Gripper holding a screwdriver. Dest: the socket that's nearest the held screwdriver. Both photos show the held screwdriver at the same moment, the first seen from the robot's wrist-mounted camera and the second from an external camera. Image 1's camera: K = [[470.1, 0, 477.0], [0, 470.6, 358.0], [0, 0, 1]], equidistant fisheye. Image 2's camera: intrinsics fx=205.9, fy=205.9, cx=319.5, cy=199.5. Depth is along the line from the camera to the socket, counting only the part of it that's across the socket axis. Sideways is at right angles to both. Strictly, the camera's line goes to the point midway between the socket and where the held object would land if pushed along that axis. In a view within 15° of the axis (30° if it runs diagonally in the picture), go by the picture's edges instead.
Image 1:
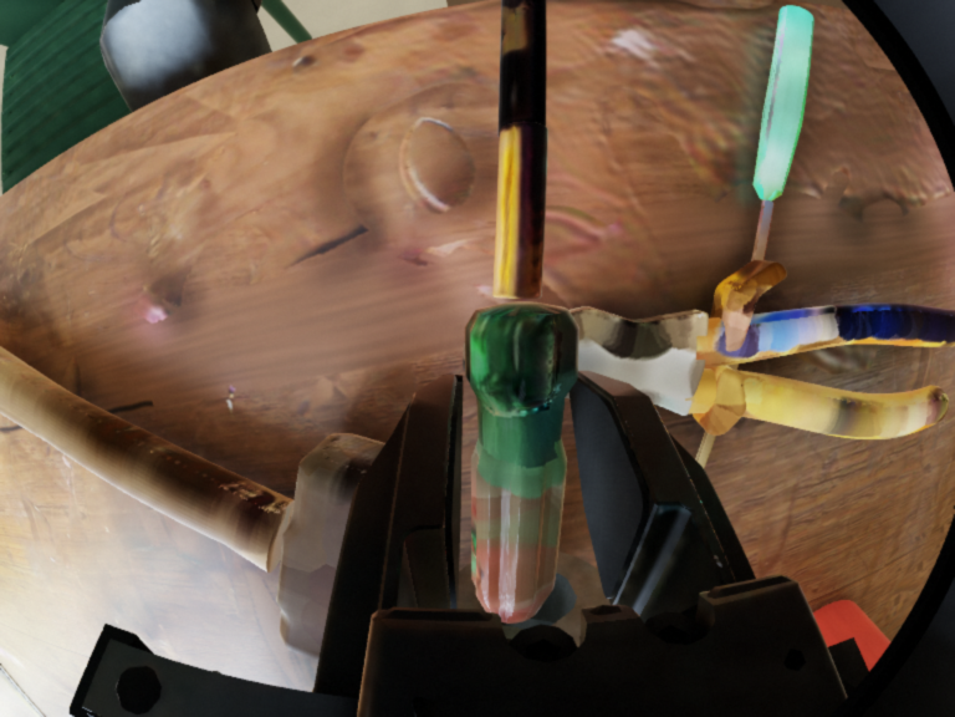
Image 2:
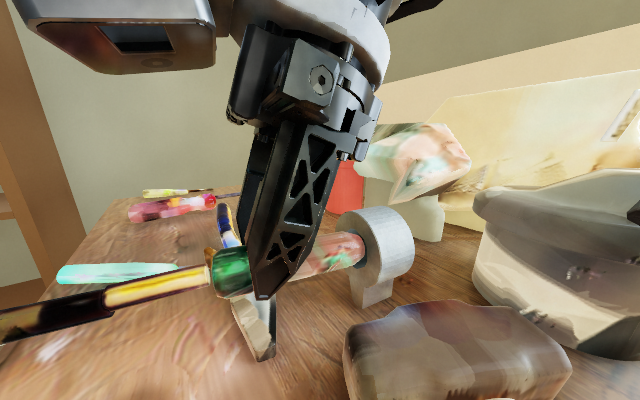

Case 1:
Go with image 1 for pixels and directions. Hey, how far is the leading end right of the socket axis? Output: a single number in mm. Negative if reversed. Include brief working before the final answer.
Leading end at (511, 606), socket at (529, 596)
Gap along the axis ≈ 0.6 mm
Pushed straight in, it lands at (511, 608)
Its miss has a component of 17.4 px left
Scale that way ≈ 3.5 px/mm
Offset = 17.4 / 3.5 = 5.0 mm
=> -5.0

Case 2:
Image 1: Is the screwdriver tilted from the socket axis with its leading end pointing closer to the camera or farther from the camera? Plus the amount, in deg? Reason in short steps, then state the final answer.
If it were straight, the screwdriver would be seen about 47° from end-on
It's seen about 47° from end-on
Its rear end leans 47 - 47 = 0°
=> 0°

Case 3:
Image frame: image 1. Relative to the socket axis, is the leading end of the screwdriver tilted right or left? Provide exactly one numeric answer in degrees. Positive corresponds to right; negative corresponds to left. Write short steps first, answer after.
Leading end at (511, 606)
50 mm back along its center line: (521, 448)
If it were straight, that would be at (509, 447)
The difference has a component of 11.5 px right
At about 4.28 px/mm, that's 11.5 / 4.28 = 2.7 mm
Its rear end leans asin(2.7 / 50) = 3° that way, so its leading end points left
=> -3

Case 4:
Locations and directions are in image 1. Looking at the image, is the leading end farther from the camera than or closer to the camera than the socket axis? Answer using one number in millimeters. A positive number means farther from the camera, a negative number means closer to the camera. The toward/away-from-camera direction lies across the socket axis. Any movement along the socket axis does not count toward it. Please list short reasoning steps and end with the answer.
Image 1: leading end at (511, 606), socket at (529, 596)
Image 2: leading end at (358, 246), socket at (354, 248)
Let g be the gap along the axis, d the offset away from image 1's camera, and s the offset to the right in image 1
s ≈ -5.0 mm
In image 1 it looks -2.8 mm out along the axis: 0.75 g + 0.66 d + 0.02 s = -2.8
In image 2 it looks -0.6 mm across the axis (down is positive): 0.77 d - 0.64 s = -0.6
Solving: g = 0.7 mm, d = -4.9 mm
=> -4.9
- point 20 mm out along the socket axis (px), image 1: (529, 542)
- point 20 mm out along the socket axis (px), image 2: (328, 255)
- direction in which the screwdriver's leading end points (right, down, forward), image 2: [0.91, -0.10, 0.40]
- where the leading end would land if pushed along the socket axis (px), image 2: (359, 246)

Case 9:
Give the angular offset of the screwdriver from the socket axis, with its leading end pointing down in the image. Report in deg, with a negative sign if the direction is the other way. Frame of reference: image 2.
+2

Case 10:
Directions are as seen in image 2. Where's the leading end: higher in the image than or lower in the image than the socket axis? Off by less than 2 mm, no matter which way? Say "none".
none

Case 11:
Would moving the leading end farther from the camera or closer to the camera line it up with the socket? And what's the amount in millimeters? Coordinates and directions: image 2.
farther, 6.9 mm

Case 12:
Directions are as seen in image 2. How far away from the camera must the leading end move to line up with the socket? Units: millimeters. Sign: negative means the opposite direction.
+6.9
